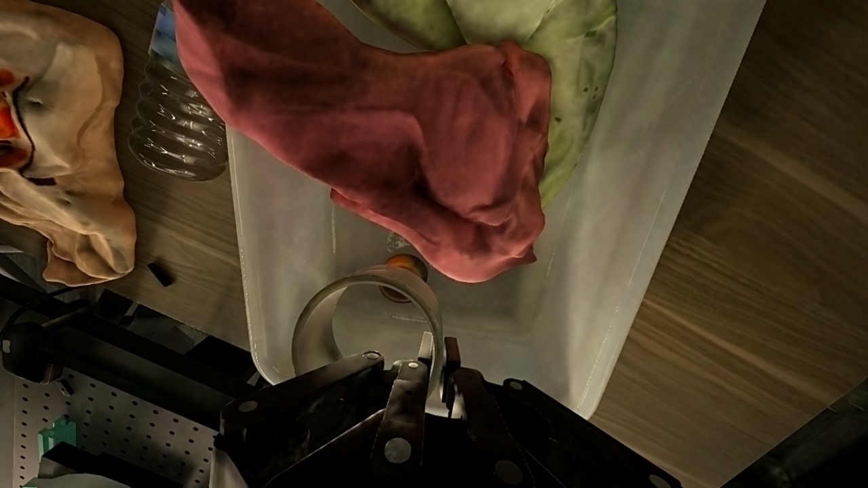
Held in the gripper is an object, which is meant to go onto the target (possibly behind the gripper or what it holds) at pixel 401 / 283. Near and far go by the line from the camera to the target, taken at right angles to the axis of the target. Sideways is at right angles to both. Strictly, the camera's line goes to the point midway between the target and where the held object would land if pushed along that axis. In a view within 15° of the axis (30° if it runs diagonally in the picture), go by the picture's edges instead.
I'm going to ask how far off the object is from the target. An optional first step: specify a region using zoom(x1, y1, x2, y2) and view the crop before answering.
zoom(270, 220, 480, 430)
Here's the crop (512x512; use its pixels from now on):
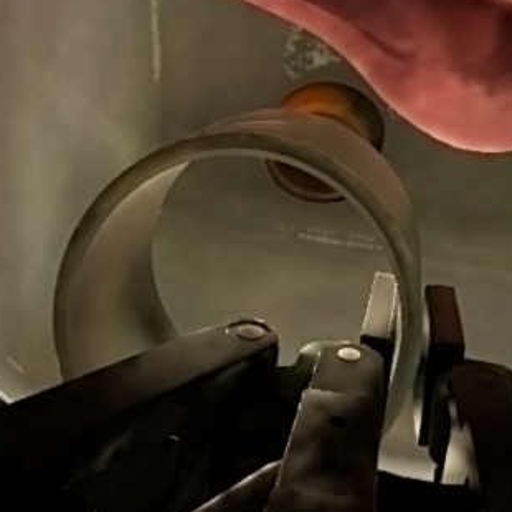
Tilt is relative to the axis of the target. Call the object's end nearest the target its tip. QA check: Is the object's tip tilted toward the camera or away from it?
The tip is tilted 14.9° away from the camera.
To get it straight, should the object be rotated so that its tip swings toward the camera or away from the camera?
Toward the camera
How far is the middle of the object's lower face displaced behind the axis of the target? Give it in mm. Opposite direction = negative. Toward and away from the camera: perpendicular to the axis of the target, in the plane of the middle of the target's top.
0.3
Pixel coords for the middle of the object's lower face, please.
[277, 255]
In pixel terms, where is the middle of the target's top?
[319, 154]
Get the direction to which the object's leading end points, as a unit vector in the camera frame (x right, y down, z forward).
[0.02, -0.04, 1.00]
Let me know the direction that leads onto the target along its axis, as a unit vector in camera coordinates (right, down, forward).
[0.06, -0.30, 0.95]
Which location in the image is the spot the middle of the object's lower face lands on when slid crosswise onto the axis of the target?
[278, 254]
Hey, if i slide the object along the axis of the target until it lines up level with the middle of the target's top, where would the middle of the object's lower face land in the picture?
[318, 155]
